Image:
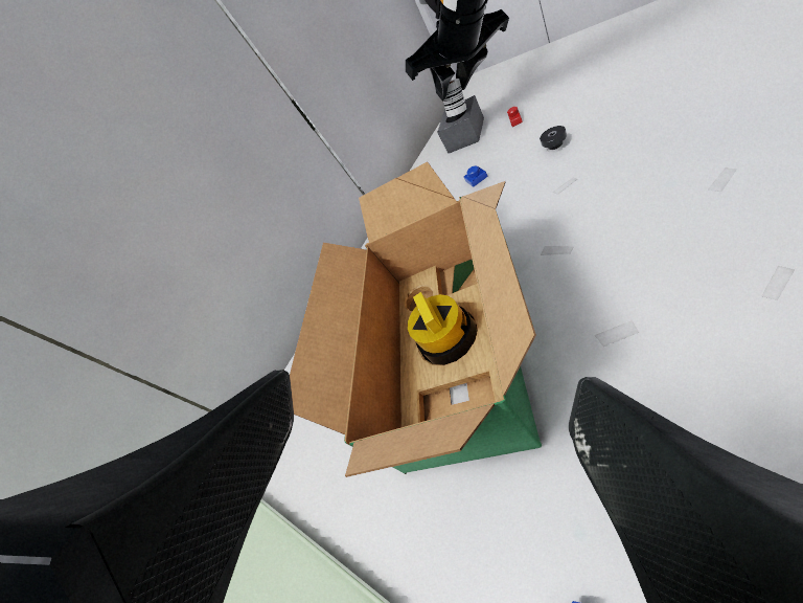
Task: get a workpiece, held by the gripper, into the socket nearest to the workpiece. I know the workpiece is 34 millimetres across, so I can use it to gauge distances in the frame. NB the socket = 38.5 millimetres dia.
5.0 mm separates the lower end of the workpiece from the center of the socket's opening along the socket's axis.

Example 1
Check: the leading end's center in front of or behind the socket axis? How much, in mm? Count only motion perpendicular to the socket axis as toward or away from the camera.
Hard to tell from this view: probably between 21.0 mm in front and 1.0 mm in front. I'd look again from closer, or from another side.

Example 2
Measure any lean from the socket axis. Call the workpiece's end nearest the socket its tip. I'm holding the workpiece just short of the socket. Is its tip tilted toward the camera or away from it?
Toward the camera.

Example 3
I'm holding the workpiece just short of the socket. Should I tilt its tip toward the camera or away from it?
Away from the camera.

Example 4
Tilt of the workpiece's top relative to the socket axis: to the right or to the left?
right

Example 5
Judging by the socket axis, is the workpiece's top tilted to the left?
no
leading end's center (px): (456, 112)
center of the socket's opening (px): (456, 115)
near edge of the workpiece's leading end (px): (458, 114)
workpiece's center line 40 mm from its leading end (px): (450, 87)
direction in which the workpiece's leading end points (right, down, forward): [0.37, 0.73, 0.58]
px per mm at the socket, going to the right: 0.6
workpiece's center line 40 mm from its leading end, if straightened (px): (446, 89)
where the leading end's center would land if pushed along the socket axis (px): (458, 115)
